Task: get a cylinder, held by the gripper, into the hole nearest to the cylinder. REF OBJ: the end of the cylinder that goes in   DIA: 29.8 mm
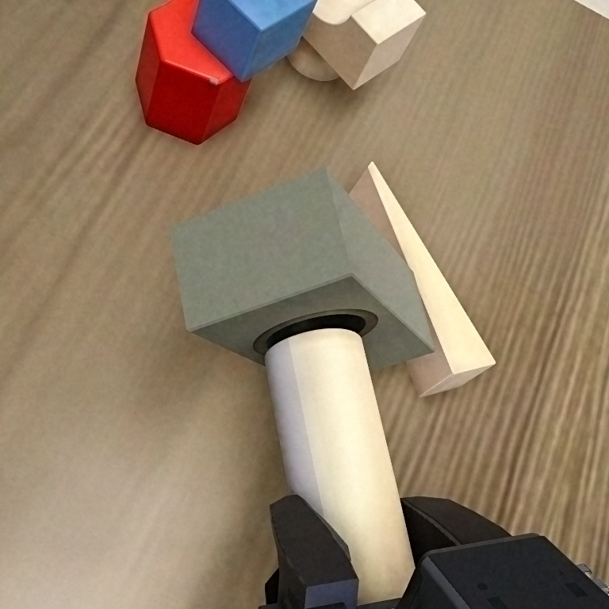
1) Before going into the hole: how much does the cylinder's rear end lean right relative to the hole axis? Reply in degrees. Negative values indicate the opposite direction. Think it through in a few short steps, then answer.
Leading end at (312, 347)
50 mm back along its center line: (347, 514)
If it were straight, that would be at (350, 515)
The difference has a component of 3.0 px left
At about 3.61 px/mm, that's 3.0 / 3.61 = 0.8 mm
Its rear end leans asin(0.8 / 50) = 1° that way, so its leading end points right
Final answer: -1
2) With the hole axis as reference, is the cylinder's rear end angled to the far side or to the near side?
Near side
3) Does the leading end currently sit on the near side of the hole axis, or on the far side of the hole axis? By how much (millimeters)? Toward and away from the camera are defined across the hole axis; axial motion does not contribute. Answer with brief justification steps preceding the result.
Leading end at (312, 347), hole at (315, 334)
Gap along the axis ≈ 2.8 mm
Pushed straight in, it lands at (310, 338)
Its miss has a component of 2.8 px to the far side
Scale that way ≈ 1.02 px/mm
Offset = 2.8 / 1.02 = 2.7 mm
Final answer: Far side, 2.7 mm
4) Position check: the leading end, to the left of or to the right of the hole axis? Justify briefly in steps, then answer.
Leading end at (312, 347), hole at (315, 334)
Gap along the axis ≈ 2.8 mm
Pushed straight in, it lands at (310, 338)
Its miss has a component of 6.0 px left
Scale that way ≈ 3.35 px/mm
Offset = 6.0 / 3.35 = 1.8 mm
Final answer: Left
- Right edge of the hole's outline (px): (366, 323)
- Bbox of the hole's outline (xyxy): [265, 314, 365, 352]
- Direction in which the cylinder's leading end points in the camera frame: [-0.19, -0.90, 0.39]
